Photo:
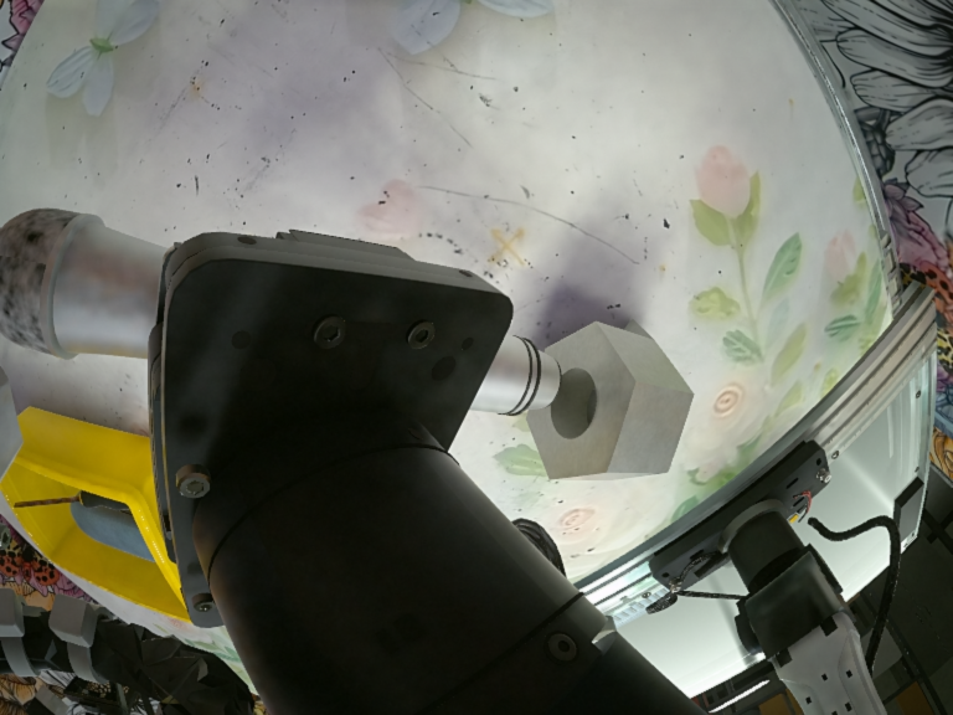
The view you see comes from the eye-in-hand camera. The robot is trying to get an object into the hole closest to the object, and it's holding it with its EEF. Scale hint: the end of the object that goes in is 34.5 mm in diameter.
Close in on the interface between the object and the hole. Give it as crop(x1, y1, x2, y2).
crop(430, 300, 640, 510)
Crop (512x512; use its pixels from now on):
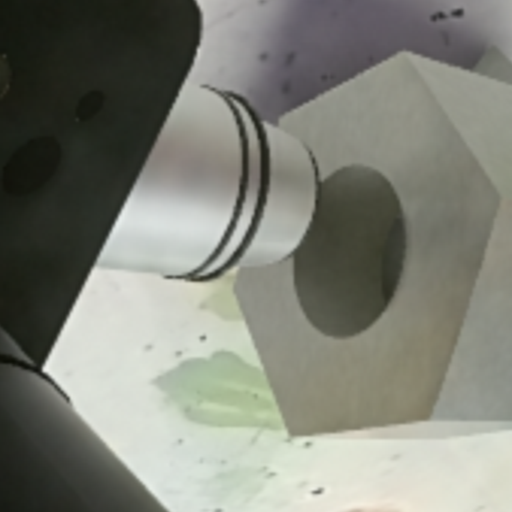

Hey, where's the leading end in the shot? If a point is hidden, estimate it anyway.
[278, 199]

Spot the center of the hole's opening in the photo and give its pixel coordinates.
[345, 250]

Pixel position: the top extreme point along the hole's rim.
[360, 164]

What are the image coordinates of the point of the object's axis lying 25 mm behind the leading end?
[168, 178]

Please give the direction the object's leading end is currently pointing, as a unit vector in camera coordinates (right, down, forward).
[0.86, 0.18, 0.48]

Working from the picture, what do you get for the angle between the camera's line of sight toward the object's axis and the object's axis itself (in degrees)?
52°

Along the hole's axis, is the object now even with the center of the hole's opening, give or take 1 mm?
No

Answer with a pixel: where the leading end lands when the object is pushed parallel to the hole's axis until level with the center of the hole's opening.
[361, 214]

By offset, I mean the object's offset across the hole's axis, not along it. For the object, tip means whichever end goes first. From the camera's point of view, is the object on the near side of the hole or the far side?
The near side.

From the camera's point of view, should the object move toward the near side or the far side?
Toward the far side.

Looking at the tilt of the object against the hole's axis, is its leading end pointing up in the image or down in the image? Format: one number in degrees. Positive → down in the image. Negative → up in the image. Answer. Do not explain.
0

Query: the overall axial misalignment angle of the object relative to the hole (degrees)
3°
